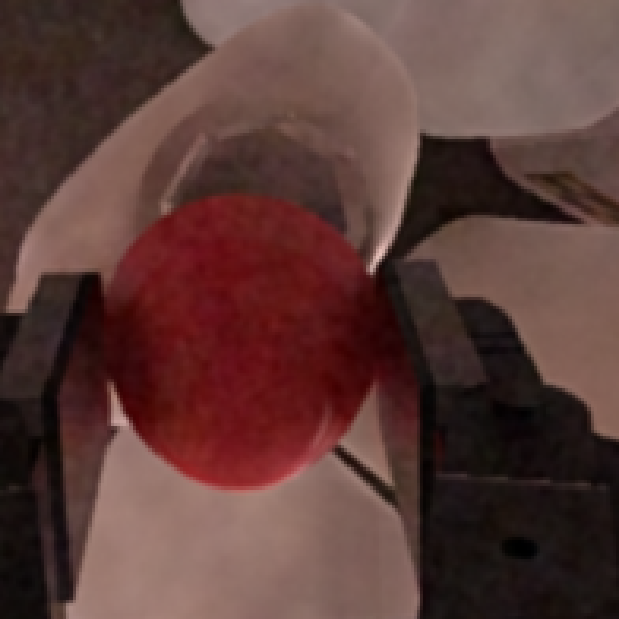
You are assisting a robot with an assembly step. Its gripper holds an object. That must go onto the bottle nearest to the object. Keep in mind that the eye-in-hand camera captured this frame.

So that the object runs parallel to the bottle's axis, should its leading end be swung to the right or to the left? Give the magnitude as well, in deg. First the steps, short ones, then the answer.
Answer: Leading end at (241, 331)
20 mm back along its center line: (239, 378)
If it were straight, that would be at (269, 352)
The difference has a component of 29.7 px to the left
At about 9.0 px/mm, that's 29.7 / 9.0 = 3.3 mm
Its tail end leans asin(3.3 / 20) = 9° that way, so its leading end points to the right
So: left, 9°
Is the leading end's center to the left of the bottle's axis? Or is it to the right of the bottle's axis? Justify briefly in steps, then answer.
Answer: Leading end at (241, 331), bottle at (274, 217)
Gap along the axis ≈ 10.2 mm
Pushed straight on, it lands at (229, 322)
Its miss has a component of 45.0 px to the left
Scale that way ≈ 7.44 px/mm
Offset = 45.0 / 7.44 = 6.0 mm
So: left
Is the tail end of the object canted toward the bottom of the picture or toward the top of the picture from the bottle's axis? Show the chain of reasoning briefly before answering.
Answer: Leading end at (241, 331)
20 mm back along its center line: (239, 378)
If it were straight, that would be at (269, 352)
The difference has a component of 25.7 px toward the bottom of the picture
At about 9.15 px/mm, that's 25.7 / 9.15 = 2.8 mm
Its tail end leans asin(2.8 / 20) = 8° that way, so its leading end points toward the top of the picture
So: down
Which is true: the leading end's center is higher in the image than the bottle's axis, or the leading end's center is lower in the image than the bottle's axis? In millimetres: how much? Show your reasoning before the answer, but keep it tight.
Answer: Leading end at (241, 331), bottle at (274, 217)
Gap along the axis ≈ 10.2 mm
Pushed straight on, it lands at (229, 322)
Its miss has a component of 104.6 px toward the bottom of the picture
Scale that way ≈ 7.55 px/mm
Offset = 104.6 / 7.55 = 13.9 mm
So: lower, 13.9 mm
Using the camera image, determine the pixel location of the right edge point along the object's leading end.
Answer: (382, 335)
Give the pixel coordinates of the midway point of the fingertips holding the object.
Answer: (240, 361)
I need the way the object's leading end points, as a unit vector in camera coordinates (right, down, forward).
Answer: [0.04, -0.12, 0.99]
